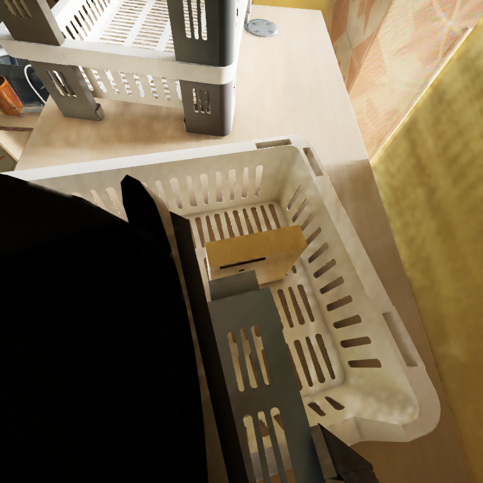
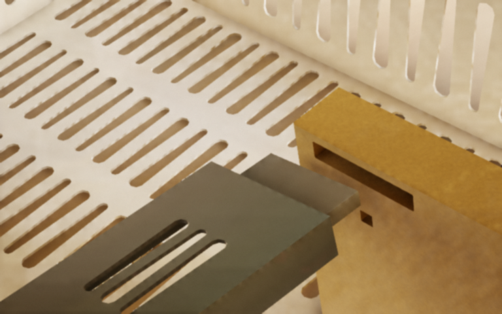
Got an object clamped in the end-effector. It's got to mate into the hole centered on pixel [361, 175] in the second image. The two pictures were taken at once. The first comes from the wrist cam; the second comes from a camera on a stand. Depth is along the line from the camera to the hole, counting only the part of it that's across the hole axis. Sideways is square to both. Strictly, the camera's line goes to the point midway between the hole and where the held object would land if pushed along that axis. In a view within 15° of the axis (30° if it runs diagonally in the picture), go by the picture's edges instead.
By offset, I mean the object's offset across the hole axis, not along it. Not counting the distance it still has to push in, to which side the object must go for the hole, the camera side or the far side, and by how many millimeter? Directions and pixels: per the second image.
To the camera side, 8 mm.
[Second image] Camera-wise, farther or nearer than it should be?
Farther
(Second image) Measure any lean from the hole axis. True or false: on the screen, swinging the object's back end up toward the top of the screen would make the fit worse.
True
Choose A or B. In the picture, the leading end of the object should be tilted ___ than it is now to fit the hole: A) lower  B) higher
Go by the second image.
B
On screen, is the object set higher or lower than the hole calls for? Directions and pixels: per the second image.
higher
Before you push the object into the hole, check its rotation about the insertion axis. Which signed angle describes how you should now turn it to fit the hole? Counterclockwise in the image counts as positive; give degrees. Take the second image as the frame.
-9.2°
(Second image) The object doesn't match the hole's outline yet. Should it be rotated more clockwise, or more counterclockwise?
It should be rotated more clockwise.
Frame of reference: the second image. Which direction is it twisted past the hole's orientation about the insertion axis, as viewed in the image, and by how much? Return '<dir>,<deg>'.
counterclockwise,9.2
